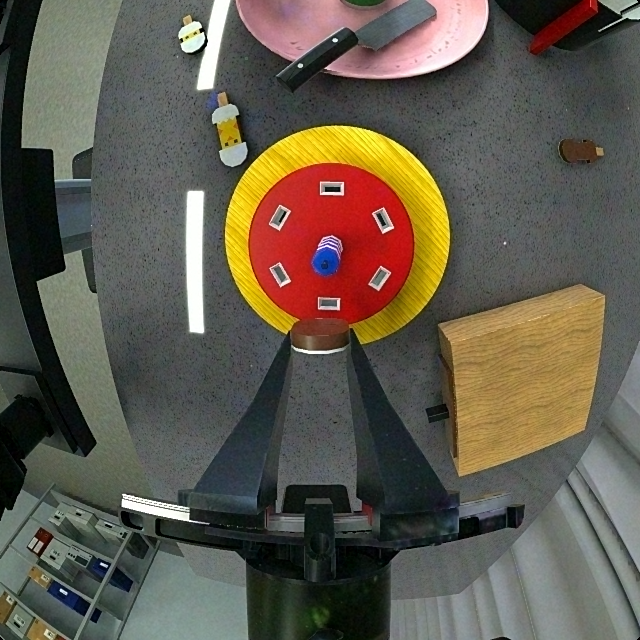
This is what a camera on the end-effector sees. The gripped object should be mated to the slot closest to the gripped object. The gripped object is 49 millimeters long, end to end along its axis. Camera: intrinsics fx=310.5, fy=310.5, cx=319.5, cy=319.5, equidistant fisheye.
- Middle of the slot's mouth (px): [328, 303]
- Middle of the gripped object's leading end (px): [323, 319]
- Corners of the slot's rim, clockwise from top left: [319, 299], [338, 299], [338, 308], [319, 307]
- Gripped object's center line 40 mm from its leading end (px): [319, 338]
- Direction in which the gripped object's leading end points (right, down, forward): [0.04, -0.21, 0.98]
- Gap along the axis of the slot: 26.6 mm
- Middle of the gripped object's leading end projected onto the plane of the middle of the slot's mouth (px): [325, 304]
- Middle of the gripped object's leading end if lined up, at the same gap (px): [326, 318]
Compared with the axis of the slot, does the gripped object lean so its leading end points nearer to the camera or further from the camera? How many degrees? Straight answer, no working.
Further, 8.9 degrees
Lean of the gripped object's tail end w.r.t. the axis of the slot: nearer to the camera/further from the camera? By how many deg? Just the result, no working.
Nearer, 8.9 degrees
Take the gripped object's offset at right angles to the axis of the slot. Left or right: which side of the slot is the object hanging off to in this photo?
left
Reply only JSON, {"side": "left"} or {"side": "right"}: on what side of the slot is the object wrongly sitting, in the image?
{"side": "left"}
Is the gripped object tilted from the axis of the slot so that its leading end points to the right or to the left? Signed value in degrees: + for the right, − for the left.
-0.3
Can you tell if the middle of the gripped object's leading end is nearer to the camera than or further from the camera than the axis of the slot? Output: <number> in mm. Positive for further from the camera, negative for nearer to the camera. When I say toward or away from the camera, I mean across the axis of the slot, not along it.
0.8
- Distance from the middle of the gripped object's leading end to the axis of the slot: 2.2 mm
